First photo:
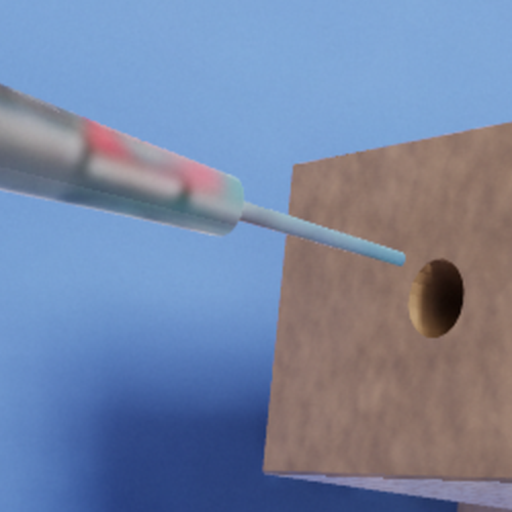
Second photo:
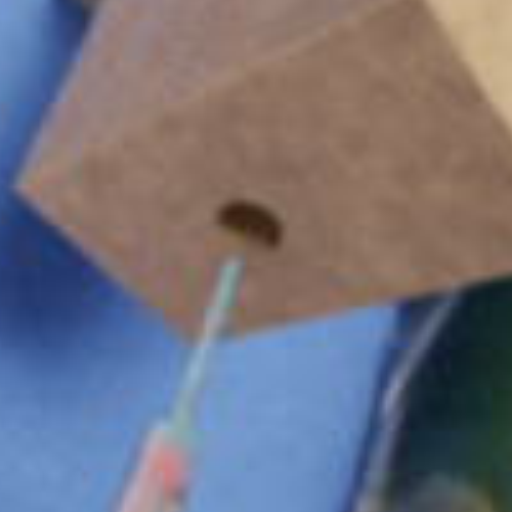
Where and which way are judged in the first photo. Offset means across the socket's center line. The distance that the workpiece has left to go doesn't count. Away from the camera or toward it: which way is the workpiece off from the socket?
toward
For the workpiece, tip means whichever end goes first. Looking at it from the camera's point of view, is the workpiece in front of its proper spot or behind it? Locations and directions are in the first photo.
front
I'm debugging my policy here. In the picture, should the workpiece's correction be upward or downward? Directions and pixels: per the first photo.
Downward
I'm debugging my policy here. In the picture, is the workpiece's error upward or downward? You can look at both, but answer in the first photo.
Upward
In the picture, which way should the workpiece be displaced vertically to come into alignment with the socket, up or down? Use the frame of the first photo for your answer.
Down
